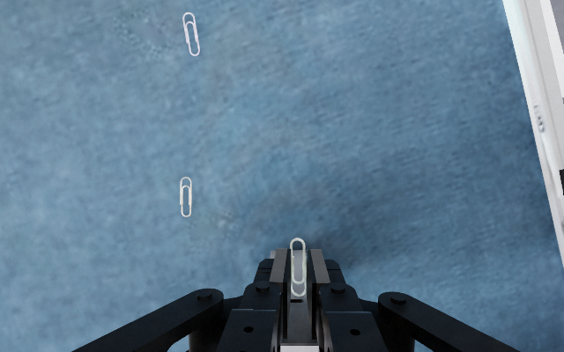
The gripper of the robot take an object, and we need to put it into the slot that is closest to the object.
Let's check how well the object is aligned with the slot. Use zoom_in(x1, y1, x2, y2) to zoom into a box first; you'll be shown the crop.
zoom_in(250, 210, 350, 310)
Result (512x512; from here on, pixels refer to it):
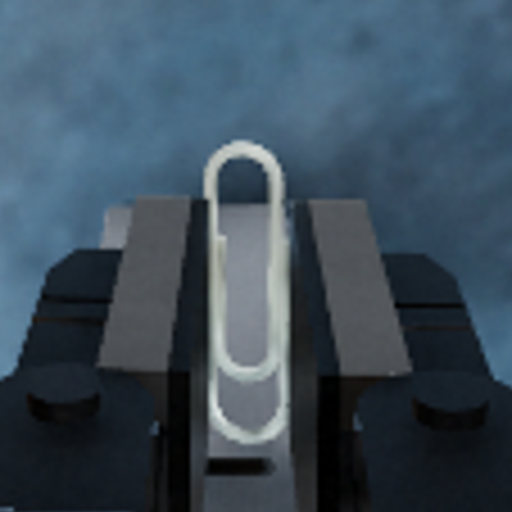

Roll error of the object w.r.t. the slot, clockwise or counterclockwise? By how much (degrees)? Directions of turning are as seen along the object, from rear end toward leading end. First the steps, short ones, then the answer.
Across its leading end, its midline runs from (213,439) to (281,444)
Matched to the slot, that would run from (213,441) to (281,442)
So it's rolled about 8° clockwise
=> 8 degrees clockwise
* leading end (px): (247,441)
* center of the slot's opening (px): (211,466)
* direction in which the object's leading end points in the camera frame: [0.00, 0.99, 0.11]
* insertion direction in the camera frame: [0.01, 1.00, 0.09]
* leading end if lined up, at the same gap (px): (211,442)
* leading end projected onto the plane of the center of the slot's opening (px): (247,466)
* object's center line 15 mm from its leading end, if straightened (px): (246,285)
